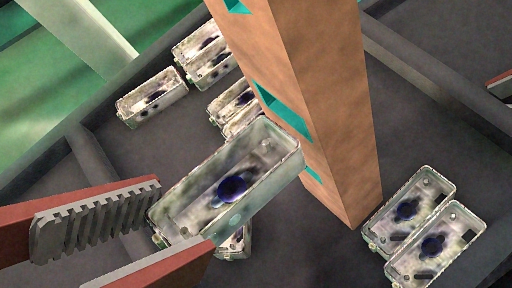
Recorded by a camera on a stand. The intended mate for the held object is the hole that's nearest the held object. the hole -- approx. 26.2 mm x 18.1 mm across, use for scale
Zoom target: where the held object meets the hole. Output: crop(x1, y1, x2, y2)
crop(80, 18, 350, 288)
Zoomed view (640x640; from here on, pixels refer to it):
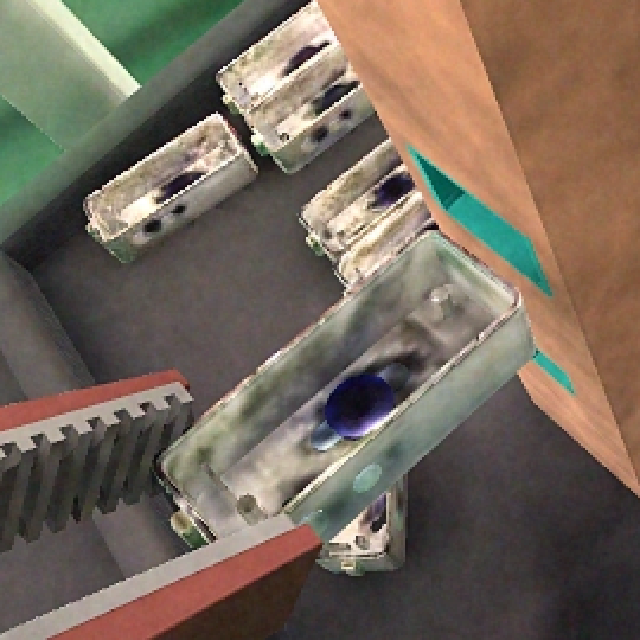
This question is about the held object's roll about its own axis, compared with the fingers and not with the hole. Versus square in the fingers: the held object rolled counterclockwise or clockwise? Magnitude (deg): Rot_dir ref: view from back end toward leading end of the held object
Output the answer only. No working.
9° counterclockwise
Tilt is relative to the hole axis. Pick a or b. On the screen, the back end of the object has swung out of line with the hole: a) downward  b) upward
b
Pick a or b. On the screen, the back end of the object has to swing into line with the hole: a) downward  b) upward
a
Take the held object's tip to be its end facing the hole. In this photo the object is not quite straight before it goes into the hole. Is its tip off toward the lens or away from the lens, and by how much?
Away from the lens, 7°
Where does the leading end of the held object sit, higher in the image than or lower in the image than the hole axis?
Lower
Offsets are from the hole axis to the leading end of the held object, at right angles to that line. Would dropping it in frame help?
No
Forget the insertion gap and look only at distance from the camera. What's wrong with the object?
Too close to the camera.
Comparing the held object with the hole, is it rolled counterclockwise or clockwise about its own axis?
Counterclockwise
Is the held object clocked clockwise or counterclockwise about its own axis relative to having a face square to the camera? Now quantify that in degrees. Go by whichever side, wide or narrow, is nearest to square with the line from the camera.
35° counterclockwise
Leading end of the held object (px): [491, 281]
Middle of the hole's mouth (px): [480, 221]
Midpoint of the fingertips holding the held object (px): [223, 497]
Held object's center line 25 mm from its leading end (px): [372, 385]
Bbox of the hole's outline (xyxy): [414, 152, 544, 290]
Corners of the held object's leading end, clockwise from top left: [440, 222], [528, 287], [543, 340], [460, 276]
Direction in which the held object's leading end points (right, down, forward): [0.74, -0.63, 0.24]
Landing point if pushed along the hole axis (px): [525, 248]
